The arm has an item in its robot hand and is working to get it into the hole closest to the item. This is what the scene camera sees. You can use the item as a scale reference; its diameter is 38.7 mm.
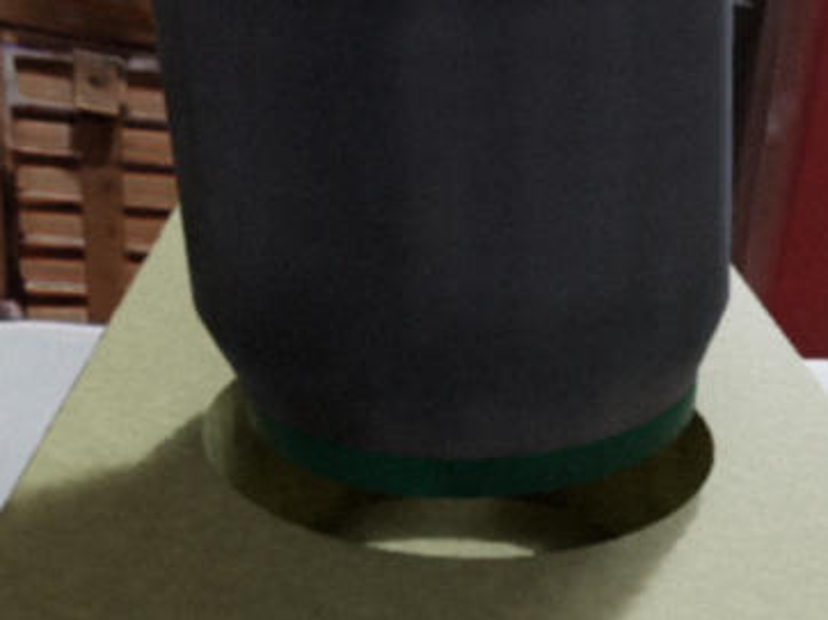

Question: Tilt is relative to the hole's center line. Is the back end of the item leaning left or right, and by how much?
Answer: Left, 5°
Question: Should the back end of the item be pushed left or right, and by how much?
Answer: Right, 5°
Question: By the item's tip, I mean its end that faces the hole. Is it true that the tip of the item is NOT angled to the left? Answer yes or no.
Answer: yes
